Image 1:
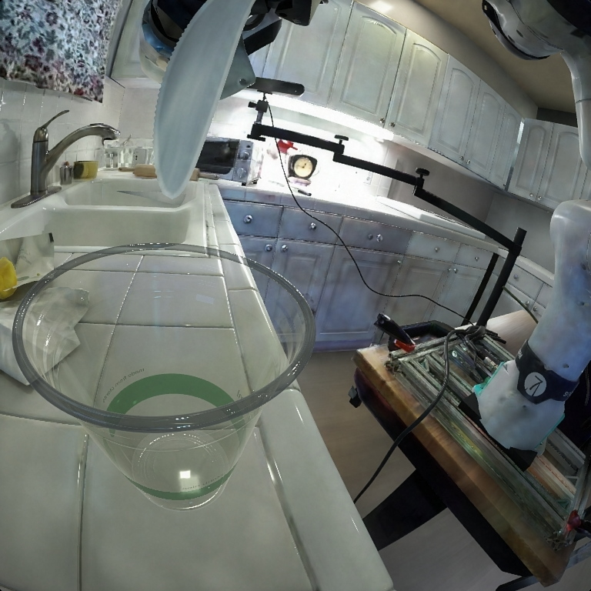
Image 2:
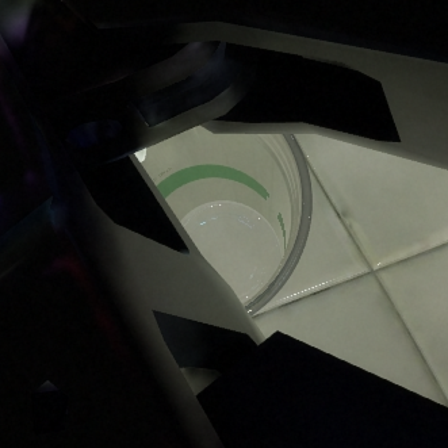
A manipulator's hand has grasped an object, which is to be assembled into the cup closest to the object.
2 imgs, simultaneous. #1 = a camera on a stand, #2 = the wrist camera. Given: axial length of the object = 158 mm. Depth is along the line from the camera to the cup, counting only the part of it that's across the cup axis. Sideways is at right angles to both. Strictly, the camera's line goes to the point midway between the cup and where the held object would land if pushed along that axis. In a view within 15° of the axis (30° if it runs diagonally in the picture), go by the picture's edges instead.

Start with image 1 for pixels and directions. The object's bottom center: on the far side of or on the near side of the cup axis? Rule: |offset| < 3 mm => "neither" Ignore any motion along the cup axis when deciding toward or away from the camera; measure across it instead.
neither

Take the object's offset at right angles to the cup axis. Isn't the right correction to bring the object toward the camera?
No

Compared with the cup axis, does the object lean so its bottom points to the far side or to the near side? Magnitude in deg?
near side, 4.6°

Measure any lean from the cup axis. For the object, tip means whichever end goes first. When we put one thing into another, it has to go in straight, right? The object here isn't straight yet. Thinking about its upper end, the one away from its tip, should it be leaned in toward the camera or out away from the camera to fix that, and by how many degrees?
In toward the camera, 4.6 degrees.

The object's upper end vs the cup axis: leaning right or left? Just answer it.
right

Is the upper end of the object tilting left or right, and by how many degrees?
Right, 6.5 degrees

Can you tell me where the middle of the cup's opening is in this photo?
(162,293)

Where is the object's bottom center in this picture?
(169,198)

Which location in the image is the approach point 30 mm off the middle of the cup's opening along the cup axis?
(166,193)

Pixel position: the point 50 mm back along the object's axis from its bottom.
(224,26)

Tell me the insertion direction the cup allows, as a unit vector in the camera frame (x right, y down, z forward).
[-0.21, 0.87, 0.44]

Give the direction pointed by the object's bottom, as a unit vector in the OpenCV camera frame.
[-0.28, 0.90, 0.33]

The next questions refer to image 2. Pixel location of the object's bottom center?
(139,162)

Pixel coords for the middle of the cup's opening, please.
(168,193)

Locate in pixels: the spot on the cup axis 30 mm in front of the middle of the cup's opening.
(144,165)

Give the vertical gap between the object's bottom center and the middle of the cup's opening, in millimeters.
29.2 mm

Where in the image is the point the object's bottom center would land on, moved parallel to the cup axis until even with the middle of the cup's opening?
(163,189)

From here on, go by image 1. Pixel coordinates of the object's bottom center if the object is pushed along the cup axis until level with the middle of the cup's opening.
(165,297)
